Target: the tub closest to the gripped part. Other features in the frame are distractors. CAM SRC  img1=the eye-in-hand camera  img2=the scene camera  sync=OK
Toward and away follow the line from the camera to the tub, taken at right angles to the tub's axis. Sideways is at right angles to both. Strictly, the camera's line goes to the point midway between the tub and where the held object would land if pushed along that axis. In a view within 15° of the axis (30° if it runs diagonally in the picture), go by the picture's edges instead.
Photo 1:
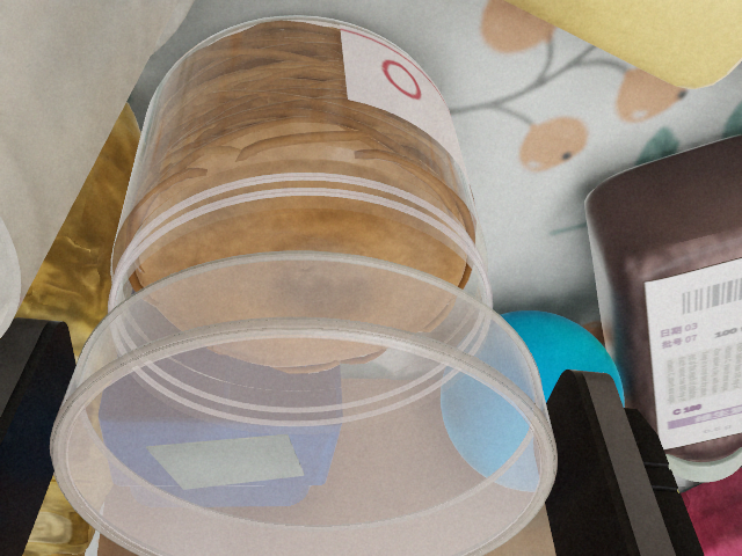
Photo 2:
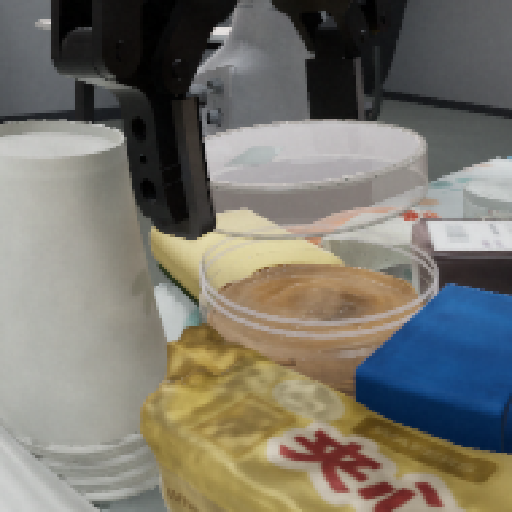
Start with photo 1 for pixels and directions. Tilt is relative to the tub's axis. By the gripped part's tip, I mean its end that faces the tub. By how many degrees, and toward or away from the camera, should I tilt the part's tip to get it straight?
5.1 degrees, toward the camera.

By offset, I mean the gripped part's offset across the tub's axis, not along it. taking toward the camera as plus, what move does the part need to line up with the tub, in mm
-6 mm

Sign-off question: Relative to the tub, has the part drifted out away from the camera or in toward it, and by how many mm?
In toward the camera, 6 mm

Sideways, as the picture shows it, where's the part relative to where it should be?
Too far right

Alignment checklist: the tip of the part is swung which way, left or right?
right

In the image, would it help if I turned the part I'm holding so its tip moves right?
No
